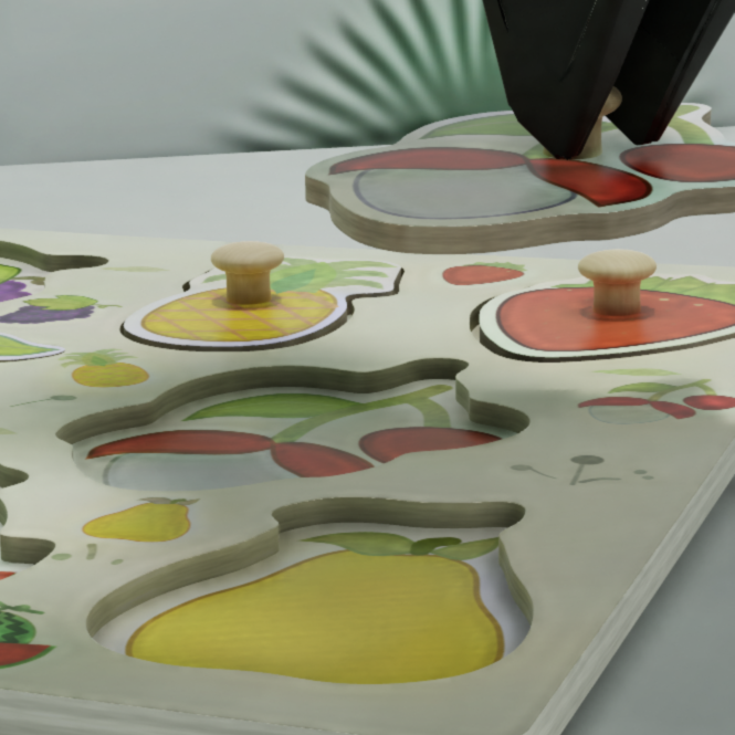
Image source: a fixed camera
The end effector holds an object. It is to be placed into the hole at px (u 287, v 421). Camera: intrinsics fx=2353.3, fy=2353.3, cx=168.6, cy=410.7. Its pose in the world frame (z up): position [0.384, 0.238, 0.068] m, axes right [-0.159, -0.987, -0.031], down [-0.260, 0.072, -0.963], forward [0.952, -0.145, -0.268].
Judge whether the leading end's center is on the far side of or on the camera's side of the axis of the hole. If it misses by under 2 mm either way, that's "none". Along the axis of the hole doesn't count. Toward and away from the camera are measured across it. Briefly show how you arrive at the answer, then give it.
Leading end at (546, 183), hole at (287, 421)
Gap along the axis ≈ 36.4 mm
Pushed straight in, it lands at (543, 434)
Its miss has a component of 14.1 px towards the camera
Scale that way ≈ 1.9 px/mm
Offset = 14.1 / 1.9 = 7.4 mm
Answer: Camera's side
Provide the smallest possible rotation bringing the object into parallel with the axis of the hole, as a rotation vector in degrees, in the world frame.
[1, 4, 0]
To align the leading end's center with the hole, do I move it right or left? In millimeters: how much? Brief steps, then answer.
Leading end at (546, 183), hole at (287, 421)
Gap along the axis ≈ 36.4 mm
Pushed straight in, it lands at (543, 434)
Its miss has a component of 255.8 px right
Scale that way ≈ 6.91 px/mm
Offset = 255.8 / 6.91 = 37.0 mm
Answer: 37.0 mm left
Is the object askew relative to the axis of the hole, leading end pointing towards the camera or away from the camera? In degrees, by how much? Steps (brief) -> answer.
If it were straight, the object would be seen about 80° from end-on
It's seen about 75° from end-on
Its tail end leans 80 - 75 = 5° towards the camera, so its leading end points away from the camera
Answer: 5 degrees away
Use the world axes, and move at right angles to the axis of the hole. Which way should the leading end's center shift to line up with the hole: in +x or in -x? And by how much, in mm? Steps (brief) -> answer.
Move right ≈ -37.0 mm, along [-0.26, -0.97, 0.00]
Move away from the camera ≈ 7.4 mm, along [0.97, -0.26, 0.00]
x: -37.0 × -0.26 + 7.4 × 0.97 = 16.8 mm
Answer: 16.8 mm +x
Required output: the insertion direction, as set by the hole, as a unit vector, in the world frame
[0.00, 0.00, -1.00]
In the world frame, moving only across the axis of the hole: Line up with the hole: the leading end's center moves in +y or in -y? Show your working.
Move right ≈ -37.0 mm, along [-0.26, -0.97, 0.00]
Move away from the camera ≈ 7.4 mm, along [0.97, -0.26, 0.00]
y: -37.0 × -0.97 + 7.4 × -0.26 = 34.0 mm
Answer: +y
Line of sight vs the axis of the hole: 74 degrees
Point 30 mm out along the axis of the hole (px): (283, 221)
